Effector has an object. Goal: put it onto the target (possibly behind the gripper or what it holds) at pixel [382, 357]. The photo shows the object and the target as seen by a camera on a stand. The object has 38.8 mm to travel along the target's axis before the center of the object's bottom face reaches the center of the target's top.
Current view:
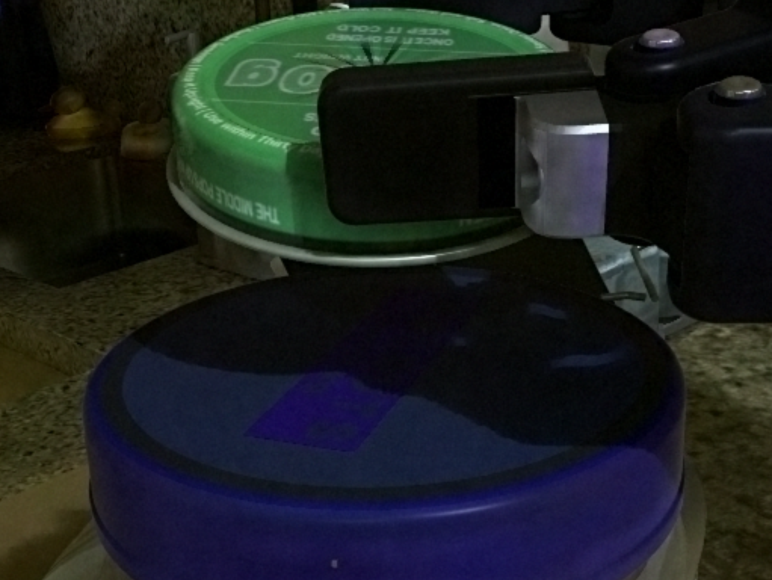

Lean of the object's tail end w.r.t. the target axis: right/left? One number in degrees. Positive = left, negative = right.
-1
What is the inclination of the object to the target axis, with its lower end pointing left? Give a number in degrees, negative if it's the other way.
1
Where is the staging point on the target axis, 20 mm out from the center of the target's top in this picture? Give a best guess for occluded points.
(378, 259)
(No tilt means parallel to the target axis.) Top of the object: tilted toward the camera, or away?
Toward
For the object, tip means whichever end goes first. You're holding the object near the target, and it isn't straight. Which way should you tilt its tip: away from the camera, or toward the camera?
toward
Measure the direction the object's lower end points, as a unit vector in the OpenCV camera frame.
[0.00, 0.81, 0.58]
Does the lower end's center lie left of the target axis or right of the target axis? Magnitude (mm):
0.4 mm right
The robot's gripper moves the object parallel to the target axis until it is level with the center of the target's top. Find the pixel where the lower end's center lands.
(384, 357)
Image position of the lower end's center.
(376, 160)
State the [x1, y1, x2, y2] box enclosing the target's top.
[83, 262, 683, 507]
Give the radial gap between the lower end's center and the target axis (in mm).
0.5
